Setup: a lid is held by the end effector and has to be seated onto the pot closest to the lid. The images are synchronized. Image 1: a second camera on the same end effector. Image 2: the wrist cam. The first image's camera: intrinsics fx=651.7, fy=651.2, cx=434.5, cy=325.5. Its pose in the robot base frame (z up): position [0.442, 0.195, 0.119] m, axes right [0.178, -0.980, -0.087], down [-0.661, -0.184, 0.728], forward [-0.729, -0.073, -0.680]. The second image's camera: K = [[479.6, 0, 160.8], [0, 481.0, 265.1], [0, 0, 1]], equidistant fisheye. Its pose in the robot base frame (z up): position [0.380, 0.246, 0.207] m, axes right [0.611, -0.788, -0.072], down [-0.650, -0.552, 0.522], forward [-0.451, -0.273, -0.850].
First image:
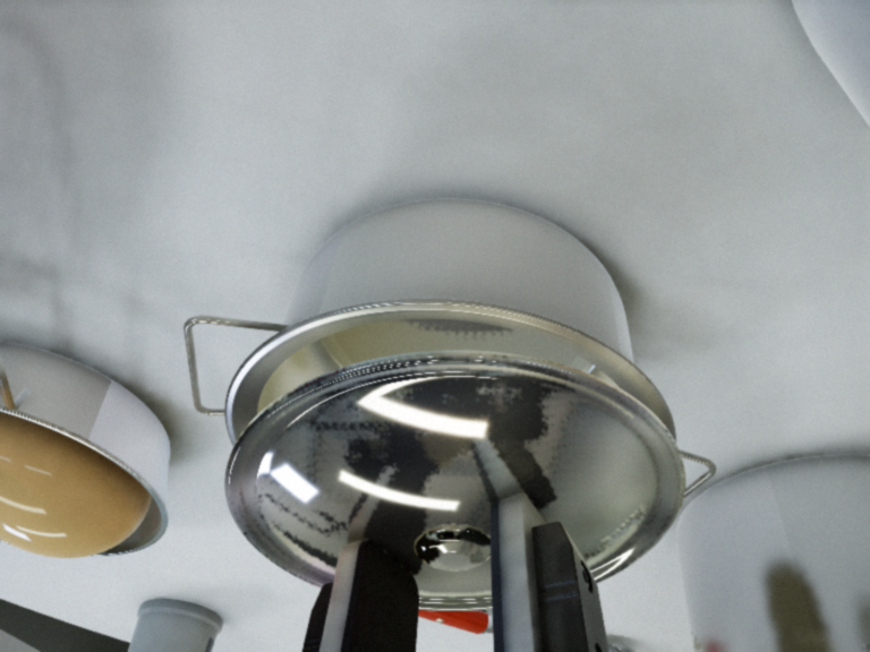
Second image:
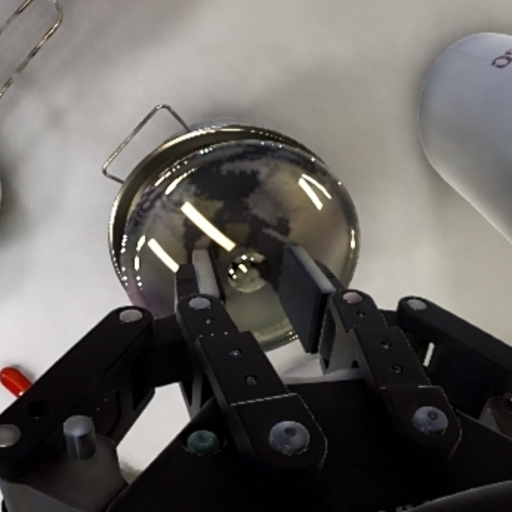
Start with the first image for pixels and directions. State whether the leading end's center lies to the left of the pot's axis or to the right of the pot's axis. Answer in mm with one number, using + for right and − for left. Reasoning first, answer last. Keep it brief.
Leading end at (453, 506), pot at (445, 455)
Gap along the axis ≈ 14.3 mm
Pushed straight on, it lands at (457, 447)
Its miss has a component of 11.8 px right
Scale that way ≈ 4.5 px/mm
Offset = 11.8 / 4.5 = 2.6 mm
Final answer: 2.6
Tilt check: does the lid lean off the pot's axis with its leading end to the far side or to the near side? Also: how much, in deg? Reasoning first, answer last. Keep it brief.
If it were straight, the lid would be seen about 62° from end-on
It's seen about 58° from end-on
Its tail end leans 62 - 58 = 4° to the near side, so its leading end points to the far side
Final answer: far side, 4 degrees
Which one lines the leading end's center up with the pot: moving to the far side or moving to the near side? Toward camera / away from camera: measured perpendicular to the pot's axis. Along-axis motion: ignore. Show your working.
The first image: leading end at (453, 506), pot at (445, 455)
The second image: leading end at (244, 260), pot at (231, 245)
Let g be the gap along the axis, d the offset away from the first image's camera, and s the offset to the right in the first image
s ≈ 2.6 mm
In the first image it looks 10.2 mm out along the axis: 0.85 g + 0.53 d - 0.01 s = 10.2
In the second image it looks 4.3 mm across the axis (right is positive): -0.63 d + 0.78 s = 4.3
Solving: g = 14.3 mm, d = -3.6 mm
Final answer: far side
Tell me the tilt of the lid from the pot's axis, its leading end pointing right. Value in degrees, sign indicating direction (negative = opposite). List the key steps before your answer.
Leading end at (453, 506)
10 mm back along its center line: (454, 552)
If it were straight, that would be at (450, 553)
The difference has a component of 4.2 px right
At about 5.15 px/mm, that's 4.2 / 5.15 = 0.8 mm
Its tail end leans asin(0.8 / 10) = 5° that way, so its leading end points left
Final answer: -5
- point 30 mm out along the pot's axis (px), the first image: (433, 589)
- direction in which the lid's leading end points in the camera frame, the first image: [0.00, -0.68, 0.74]
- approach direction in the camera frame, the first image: [0.09, -0.73, 0.68]
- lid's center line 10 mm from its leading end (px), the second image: (249, 274)
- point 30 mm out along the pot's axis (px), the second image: (235, 288)
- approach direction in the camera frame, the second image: [0.07, -0.52, 0.85]
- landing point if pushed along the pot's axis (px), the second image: (241, 241)
